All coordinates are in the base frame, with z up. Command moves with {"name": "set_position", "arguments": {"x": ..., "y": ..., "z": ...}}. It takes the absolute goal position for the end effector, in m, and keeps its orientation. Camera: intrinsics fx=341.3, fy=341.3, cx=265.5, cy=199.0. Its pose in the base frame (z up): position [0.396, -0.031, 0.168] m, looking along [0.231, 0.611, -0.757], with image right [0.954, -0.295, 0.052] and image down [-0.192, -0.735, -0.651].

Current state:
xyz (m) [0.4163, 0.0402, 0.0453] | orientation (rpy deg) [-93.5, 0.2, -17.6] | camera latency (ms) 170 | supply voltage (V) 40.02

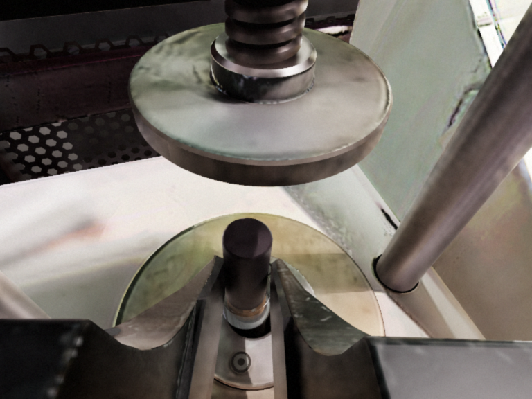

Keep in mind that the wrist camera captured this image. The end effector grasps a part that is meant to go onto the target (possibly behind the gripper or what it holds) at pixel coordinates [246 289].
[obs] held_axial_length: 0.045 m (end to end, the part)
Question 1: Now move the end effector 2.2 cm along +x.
{"name": "set_position", "arguments": {"x": 0.4383, "y": 0.0402, "z": 0.0453}}
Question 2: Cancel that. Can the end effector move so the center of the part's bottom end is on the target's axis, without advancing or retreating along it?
{"name": "set_position", "arguments": {"x": 0.4172, "y": 0.0422, "z": 0.0453}}
